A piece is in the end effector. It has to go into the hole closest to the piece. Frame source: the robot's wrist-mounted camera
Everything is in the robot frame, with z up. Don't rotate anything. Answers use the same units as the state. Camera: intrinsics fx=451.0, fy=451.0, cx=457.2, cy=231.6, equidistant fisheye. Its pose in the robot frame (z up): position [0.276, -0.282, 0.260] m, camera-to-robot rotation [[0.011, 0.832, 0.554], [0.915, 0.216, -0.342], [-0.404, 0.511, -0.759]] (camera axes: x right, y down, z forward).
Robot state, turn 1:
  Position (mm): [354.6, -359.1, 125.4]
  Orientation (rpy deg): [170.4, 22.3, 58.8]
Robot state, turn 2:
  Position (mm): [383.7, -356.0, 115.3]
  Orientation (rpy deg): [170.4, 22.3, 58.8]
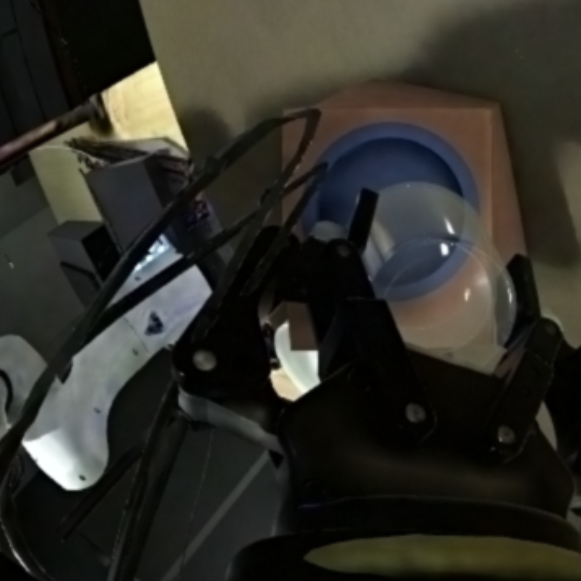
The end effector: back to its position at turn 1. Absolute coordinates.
[354.6, -359.1, 125.4]
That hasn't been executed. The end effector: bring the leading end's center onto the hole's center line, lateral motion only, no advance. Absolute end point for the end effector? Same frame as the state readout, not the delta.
[362.9, -370.6, 111.0]
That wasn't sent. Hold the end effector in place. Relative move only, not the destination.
[0.0, 0.0, 0.0]
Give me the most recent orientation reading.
[170.4, 22.3, 58.8]
